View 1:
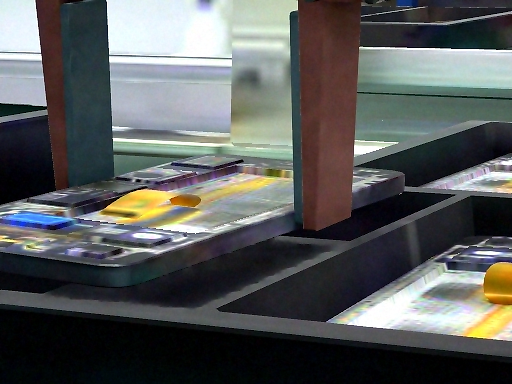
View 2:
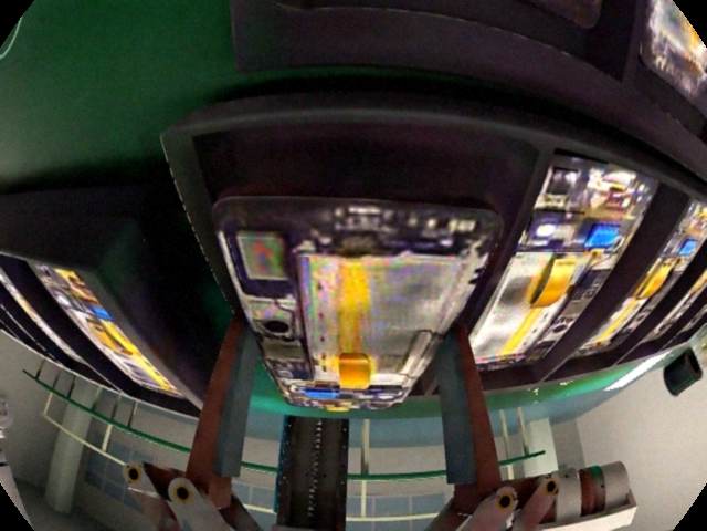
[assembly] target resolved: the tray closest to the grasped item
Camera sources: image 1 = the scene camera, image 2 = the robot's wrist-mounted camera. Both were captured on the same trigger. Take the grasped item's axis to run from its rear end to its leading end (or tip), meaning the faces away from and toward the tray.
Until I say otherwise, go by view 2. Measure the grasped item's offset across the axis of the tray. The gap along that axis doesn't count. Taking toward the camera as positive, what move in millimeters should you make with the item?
7.2 mm
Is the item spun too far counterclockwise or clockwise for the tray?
Clockwise
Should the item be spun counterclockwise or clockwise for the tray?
Counterclockwise
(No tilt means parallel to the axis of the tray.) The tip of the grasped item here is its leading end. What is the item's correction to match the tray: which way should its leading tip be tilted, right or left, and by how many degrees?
Right, 2 degrees
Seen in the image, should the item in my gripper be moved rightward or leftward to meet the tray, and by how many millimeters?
Rightward, 6.0 mm
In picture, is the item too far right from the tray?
No
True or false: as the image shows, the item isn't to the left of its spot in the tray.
False
